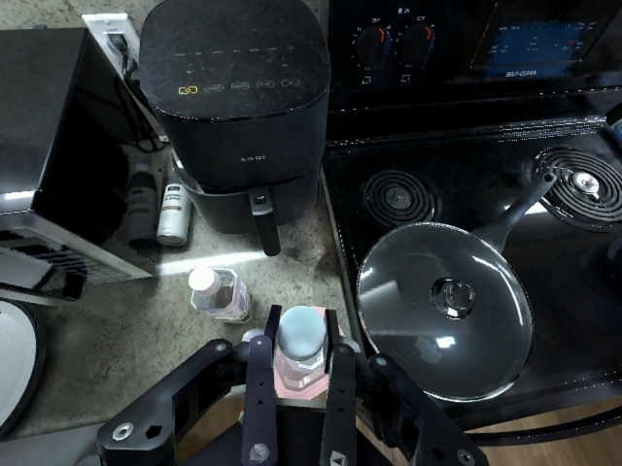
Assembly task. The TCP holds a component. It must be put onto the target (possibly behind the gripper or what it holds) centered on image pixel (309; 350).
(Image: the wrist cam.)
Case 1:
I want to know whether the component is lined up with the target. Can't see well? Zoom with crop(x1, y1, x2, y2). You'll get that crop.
crop(240, 290, 340, 390)
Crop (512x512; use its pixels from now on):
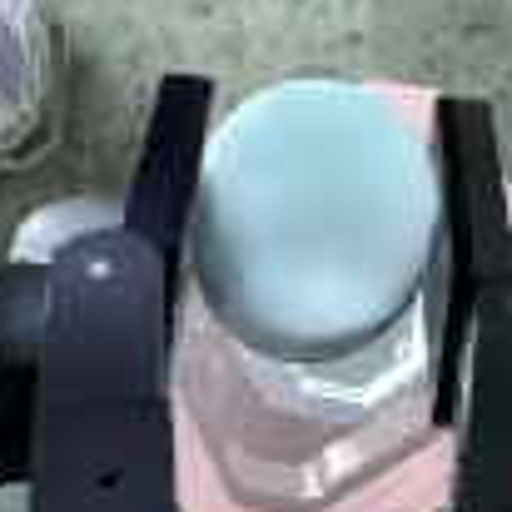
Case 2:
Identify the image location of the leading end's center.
[310, 233]
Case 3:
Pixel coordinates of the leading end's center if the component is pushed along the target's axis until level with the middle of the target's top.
[307, 245]
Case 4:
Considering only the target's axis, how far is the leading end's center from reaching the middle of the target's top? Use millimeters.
Unclear from nearly end-on: roughly 22 to 45 mm. A look from the side would settle it.
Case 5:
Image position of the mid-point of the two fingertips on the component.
[320, 141]
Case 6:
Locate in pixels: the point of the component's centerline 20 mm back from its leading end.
[317, 211]
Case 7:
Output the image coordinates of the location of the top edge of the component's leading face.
[312, 110]
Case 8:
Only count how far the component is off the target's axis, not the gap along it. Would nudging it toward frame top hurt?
Yes
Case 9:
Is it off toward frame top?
Yes
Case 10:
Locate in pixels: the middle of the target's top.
[355, 309]
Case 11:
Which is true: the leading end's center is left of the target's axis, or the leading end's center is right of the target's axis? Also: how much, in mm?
Left, 7 mm
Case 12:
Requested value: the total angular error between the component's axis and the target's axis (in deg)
4°
